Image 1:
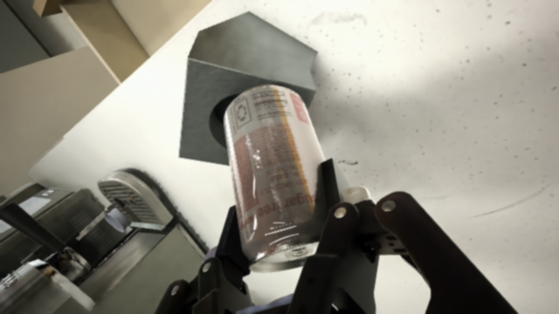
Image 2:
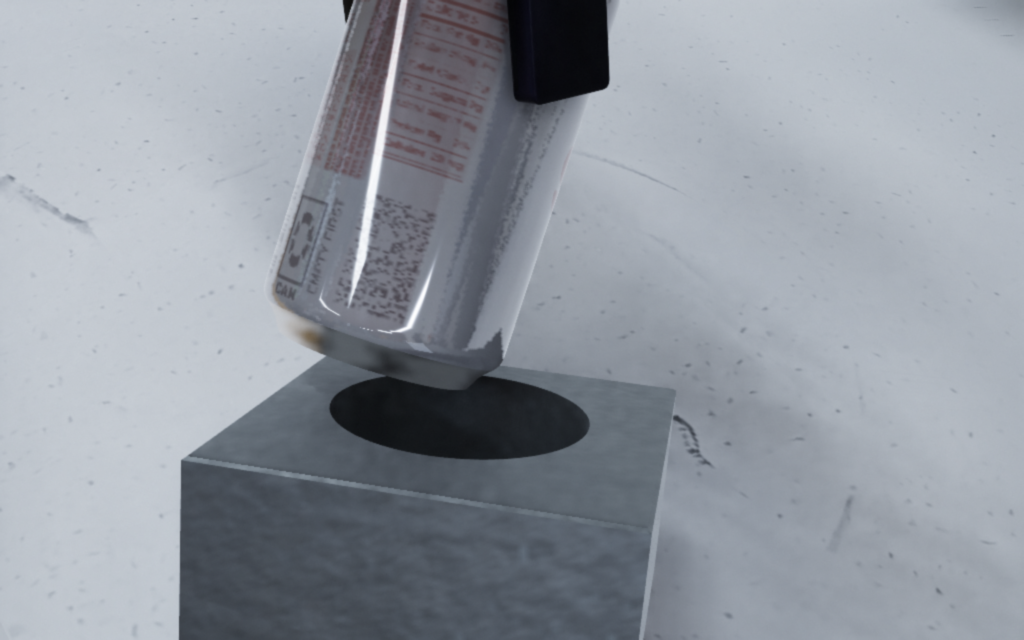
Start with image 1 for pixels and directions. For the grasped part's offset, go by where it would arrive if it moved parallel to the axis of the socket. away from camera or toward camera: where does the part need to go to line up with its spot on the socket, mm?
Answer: away from camera, 20.8 mm
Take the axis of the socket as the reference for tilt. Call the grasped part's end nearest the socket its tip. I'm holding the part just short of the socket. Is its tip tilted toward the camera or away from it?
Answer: Toward the camera.
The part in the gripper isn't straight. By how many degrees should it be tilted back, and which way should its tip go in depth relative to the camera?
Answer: 14°, tip away from the camera
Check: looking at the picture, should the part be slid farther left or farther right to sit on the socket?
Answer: Farther left
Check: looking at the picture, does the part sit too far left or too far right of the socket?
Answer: Too far right
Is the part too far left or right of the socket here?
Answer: right
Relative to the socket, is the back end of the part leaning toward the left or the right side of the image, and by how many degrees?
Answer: Toward the right side, 10 degrees
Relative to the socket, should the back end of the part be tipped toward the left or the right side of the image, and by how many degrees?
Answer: Toward the left side, 10 degrees
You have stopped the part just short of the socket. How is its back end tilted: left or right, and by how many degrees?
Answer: Right, 10°
